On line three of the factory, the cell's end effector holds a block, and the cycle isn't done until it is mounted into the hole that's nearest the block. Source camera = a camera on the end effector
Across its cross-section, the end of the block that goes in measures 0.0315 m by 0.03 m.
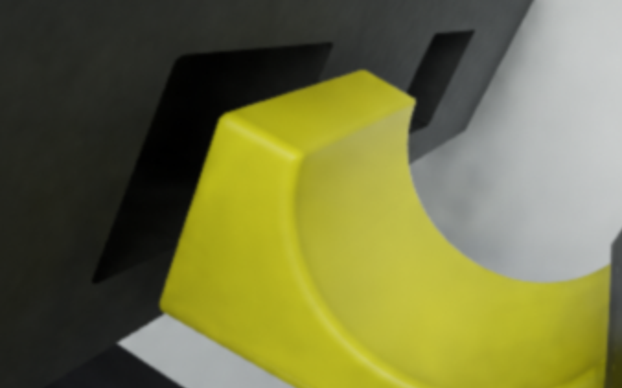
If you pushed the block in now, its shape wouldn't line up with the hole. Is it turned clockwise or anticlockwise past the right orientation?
It's turned anticlockwise past it.
